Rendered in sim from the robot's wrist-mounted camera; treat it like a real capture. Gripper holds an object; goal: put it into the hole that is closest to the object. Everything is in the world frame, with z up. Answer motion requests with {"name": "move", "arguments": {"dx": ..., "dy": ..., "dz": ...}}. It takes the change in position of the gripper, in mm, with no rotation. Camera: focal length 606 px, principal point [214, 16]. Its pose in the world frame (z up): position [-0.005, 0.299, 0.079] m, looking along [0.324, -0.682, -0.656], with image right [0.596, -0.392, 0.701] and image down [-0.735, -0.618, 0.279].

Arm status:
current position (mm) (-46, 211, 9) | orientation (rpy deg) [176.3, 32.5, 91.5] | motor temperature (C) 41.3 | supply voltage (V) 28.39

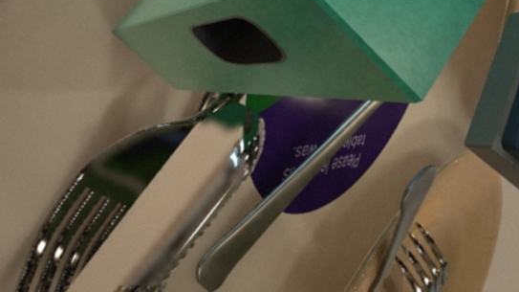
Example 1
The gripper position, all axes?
(-46, 211, 9)
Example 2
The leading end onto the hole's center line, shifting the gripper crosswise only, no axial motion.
{"name": "move", "arguments": {"dx": 0, "dy": 8, "dz": -4}}
